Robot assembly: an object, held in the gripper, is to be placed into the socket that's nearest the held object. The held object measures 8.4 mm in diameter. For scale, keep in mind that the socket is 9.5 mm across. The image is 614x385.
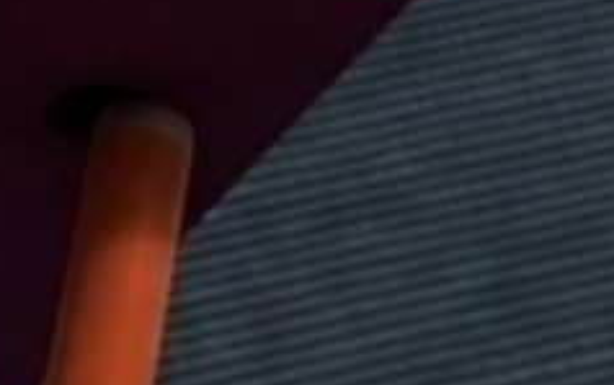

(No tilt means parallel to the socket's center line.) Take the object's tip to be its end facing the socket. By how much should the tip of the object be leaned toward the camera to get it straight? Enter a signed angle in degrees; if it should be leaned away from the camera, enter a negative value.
2°

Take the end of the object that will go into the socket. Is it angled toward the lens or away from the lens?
Away from the lens

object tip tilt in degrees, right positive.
15

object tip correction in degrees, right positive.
-15

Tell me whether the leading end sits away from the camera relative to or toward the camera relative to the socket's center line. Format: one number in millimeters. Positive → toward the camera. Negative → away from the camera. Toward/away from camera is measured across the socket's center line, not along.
1.4

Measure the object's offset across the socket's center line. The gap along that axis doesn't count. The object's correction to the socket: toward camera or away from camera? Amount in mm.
Away from camera, 1.4 mm.
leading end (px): (145, 127)
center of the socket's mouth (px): (98, 112)
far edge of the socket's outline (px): (102, 139)
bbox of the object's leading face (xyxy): [96, 99, 194, 152]
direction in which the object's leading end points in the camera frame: [0.18, -0.93, 0.33]
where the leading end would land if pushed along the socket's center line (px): (142, 98)
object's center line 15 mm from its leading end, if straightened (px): (164, 289)
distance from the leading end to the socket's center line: 4.1 mm
